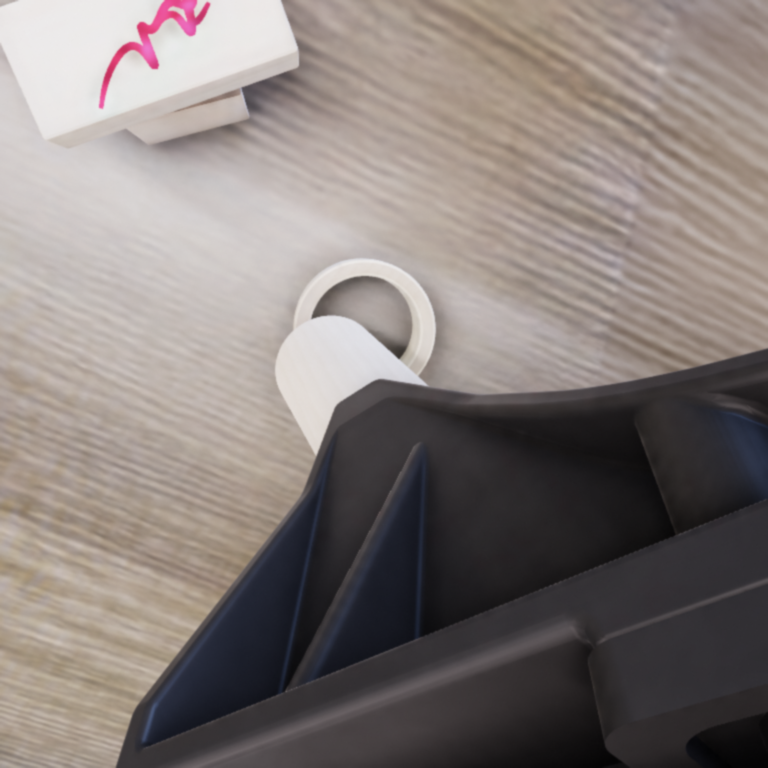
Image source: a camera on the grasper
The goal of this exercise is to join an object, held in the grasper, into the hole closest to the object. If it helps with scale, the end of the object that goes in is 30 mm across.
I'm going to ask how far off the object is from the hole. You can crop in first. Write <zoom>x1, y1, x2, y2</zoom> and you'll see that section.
<zoom>200, 140, 520, 460</zoom>
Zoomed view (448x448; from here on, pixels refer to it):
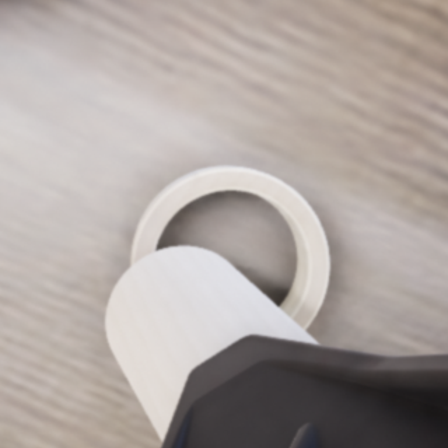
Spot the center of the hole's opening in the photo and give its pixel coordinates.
(231, 268)
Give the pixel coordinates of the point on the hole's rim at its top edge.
(231, 187)
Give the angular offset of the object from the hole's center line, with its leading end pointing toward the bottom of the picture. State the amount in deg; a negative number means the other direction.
-9.4
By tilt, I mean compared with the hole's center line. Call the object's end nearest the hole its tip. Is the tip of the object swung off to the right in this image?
No.
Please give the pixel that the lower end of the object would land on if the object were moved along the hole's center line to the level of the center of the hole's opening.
(177, 310)
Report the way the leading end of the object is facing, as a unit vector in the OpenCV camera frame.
[-0.33, -0.35, 0.88]
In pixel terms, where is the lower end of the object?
(179, 317)
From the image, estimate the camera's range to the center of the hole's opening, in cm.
20.0 cm
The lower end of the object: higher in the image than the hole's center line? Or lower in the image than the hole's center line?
lower
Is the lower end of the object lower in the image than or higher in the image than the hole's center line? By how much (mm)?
lower, 8.8 mm
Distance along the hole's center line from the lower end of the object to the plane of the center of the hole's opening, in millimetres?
Hard to tell when looking along the axis: probably 1 to 22 mm. A side view would help.
